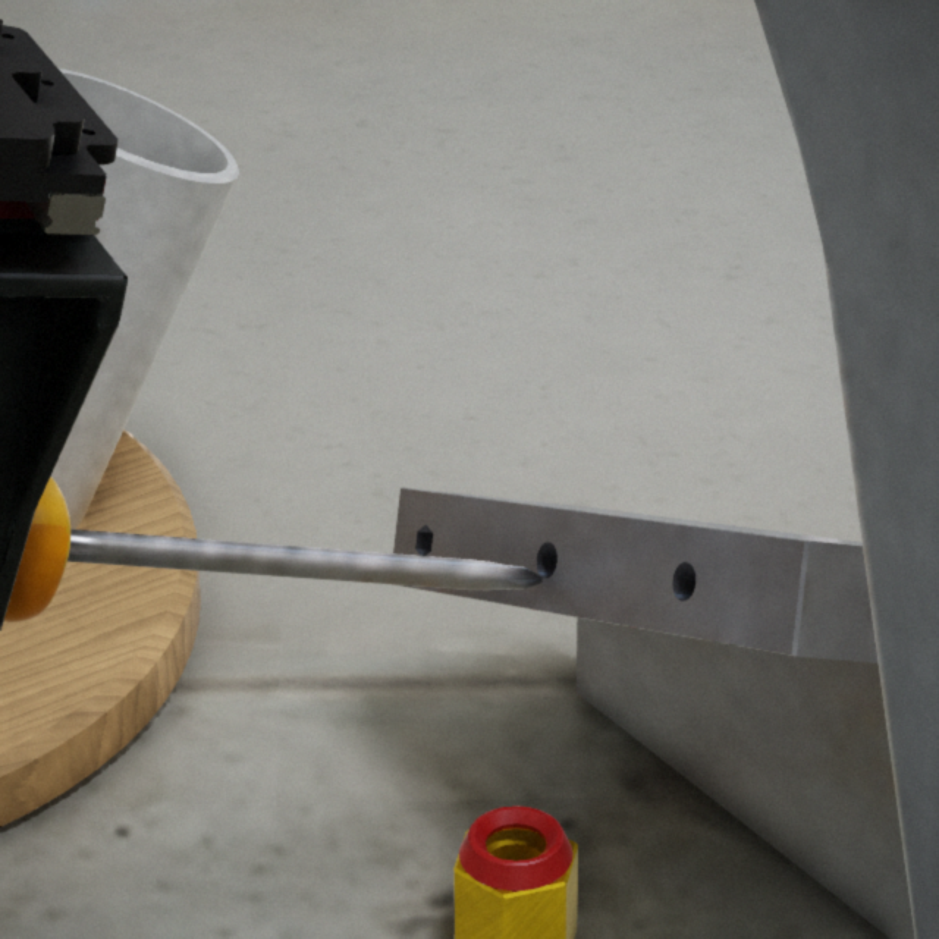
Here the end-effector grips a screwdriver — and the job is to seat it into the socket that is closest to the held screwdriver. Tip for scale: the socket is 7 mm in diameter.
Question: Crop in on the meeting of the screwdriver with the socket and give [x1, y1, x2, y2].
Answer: [440, 480, 590, 630]
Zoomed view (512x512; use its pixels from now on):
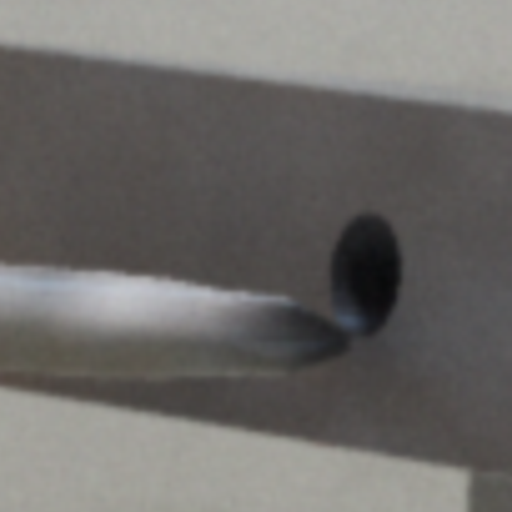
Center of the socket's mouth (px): (364, 275)
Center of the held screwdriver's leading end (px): (347, 343)
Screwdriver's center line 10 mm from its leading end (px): (194, 331)
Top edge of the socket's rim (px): (370, 212)
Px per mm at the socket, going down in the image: 18.1
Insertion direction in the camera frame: [0.84, 0.09, 0.54]
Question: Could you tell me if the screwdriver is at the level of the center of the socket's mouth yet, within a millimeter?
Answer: Yes
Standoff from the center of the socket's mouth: 0.4 mm
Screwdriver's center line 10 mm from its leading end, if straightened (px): (197, 329)
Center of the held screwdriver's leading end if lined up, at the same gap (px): (358, 275)
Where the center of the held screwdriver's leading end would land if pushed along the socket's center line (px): (354, 343)
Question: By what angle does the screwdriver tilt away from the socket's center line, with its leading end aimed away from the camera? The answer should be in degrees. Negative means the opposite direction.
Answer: -2
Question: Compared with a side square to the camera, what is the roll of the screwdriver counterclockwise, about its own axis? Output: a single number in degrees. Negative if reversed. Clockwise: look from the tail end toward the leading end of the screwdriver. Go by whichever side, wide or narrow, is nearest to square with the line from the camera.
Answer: 2
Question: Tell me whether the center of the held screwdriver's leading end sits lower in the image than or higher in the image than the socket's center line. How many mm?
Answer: Lower, 3.8 mm
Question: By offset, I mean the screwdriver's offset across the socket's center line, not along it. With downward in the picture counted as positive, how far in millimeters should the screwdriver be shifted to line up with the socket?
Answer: -3.8 mm
